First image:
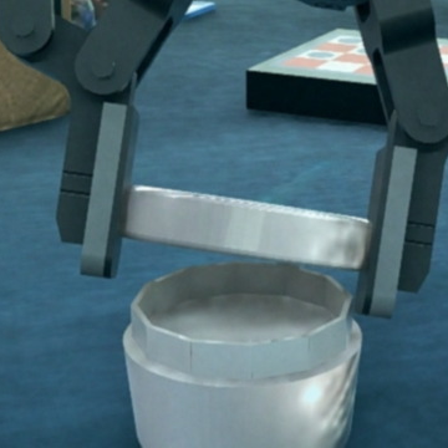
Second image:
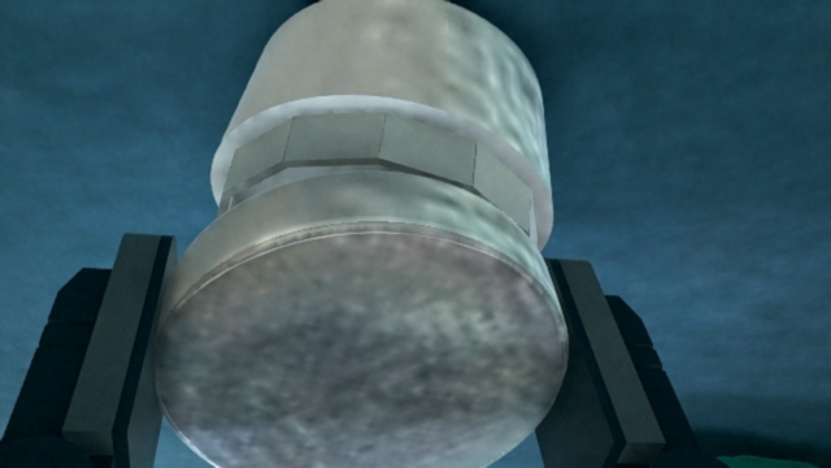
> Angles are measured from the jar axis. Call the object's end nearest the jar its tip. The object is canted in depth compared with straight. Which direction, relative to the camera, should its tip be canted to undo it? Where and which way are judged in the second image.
Toward the camera
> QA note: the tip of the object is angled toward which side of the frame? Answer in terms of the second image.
Left
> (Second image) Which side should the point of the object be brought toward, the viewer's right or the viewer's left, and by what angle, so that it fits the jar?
The viewer's right, 9°
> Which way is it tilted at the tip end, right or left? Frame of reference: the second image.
left
